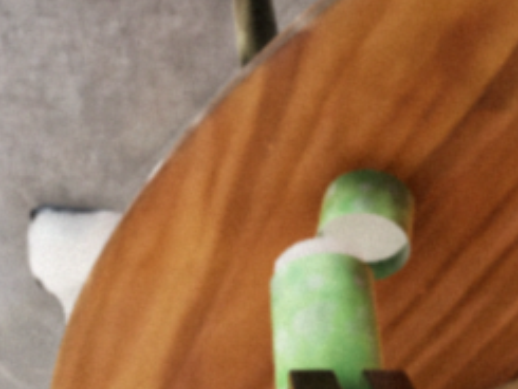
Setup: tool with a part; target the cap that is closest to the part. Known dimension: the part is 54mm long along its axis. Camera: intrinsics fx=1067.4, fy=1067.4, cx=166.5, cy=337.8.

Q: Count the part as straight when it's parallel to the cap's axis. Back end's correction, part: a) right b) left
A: b
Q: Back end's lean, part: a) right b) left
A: a
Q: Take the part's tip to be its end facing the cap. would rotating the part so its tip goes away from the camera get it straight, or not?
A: yes
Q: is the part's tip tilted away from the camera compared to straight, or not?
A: no
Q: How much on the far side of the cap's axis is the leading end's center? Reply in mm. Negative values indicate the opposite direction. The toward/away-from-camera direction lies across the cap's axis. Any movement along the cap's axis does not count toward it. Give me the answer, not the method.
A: -10.2
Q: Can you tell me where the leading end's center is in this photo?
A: (319, 260)
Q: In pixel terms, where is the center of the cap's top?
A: (364, 231)
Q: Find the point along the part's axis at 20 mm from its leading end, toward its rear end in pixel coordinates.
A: (329, 358)
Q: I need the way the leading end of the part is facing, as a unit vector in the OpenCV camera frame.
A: [-0.01, -0.86, 0.51]
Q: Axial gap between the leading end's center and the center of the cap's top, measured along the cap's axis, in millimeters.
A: 20.1 mm
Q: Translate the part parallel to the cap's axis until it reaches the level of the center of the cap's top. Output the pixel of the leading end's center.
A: (332, 187)
